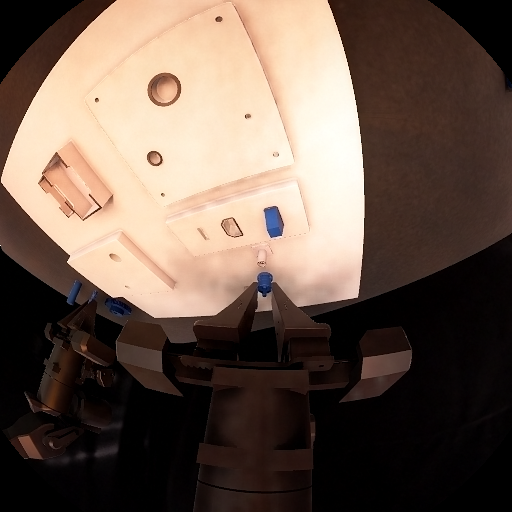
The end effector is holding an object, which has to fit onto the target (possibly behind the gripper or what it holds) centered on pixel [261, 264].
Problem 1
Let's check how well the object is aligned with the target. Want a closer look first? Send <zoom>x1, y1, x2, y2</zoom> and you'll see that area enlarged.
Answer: <zoom>220, 220, 320, 320</zoom>
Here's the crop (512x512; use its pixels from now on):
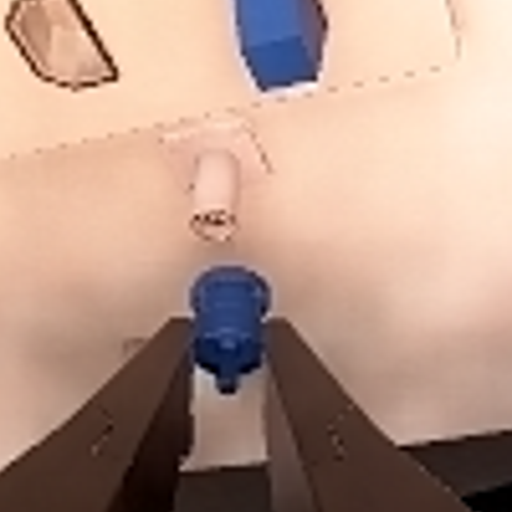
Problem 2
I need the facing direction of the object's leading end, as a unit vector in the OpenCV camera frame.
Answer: [0.06, -0.69, 0.72]
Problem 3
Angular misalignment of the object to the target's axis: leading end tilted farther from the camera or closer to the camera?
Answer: Farther
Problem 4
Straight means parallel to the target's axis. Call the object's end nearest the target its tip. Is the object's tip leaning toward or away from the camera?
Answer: It's leaning away from the camera.
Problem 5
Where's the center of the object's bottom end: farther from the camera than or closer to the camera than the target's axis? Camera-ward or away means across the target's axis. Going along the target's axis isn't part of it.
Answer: Farther
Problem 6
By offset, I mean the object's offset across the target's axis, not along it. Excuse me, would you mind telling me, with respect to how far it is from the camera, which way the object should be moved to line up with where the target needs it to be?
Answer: Nearer the camera
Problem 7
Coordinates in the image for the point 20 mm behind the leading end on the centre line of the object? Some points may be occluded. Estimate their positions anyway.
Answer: (227, 381)
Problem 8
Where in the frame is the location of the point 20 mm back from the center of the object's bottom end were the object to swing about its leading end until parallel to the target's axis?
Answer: (227, 389)
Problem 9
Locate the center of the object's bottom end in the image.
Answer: (230, 291)
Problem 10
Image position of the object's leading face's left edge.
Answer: (190, 289)
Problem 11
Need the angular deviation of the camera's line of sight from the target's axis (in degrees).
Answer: 54 deg
